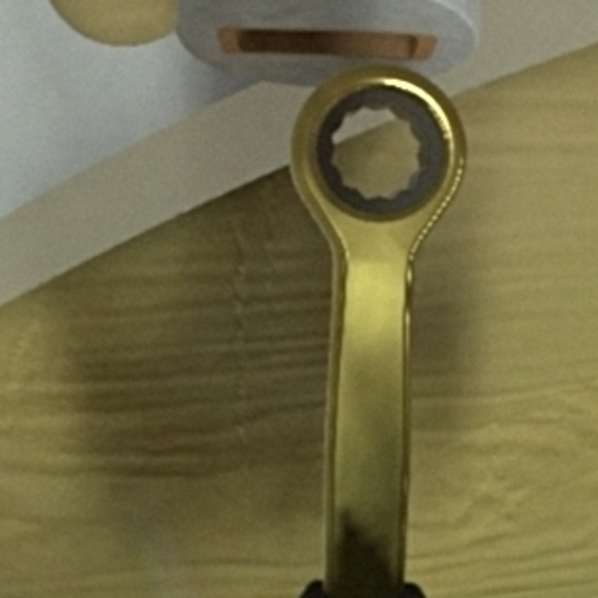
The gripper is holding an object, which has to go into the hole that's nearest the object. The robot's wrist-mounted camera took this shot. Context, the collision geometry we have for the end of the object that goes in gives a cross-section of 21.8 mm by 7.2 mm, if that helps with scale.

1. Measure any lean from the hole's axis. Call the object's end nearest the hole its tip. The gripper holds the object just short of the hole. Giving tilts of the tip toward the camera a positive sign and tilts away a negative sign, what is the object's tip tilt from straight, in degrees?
+9.2°
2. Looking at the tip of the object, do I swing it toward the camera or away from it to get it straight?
Away
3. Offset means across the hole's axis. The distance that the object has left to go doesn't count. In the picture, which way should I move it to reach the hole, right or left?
left
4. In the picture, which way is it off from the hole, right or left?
right
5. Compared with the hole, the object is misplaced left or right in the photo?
Right
